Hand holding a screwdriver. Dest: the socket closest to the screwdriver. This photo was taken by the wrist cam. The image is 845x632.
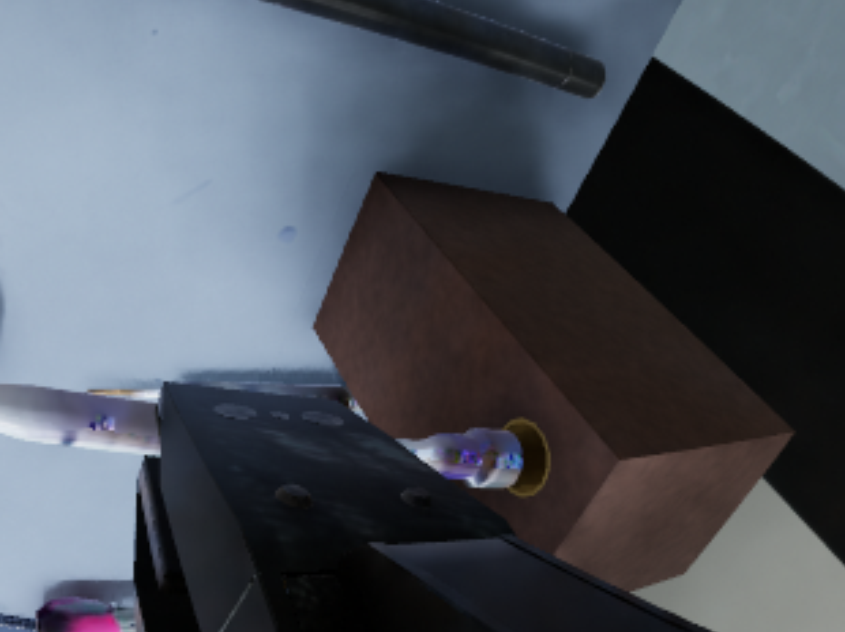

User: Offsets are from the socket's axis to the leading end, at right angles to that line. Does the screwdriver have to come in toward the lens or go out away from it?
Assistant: in
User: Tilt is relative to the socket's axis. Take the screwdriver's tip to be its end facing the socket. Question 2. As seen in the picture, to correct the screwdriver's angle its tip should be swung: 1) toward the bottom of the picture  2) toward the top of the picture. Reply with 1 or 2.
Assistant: 2
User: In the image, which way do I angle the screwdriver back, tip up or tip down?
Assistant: Tip up
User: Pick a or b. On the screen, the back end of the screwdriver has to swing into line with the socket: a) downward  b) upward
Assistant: a
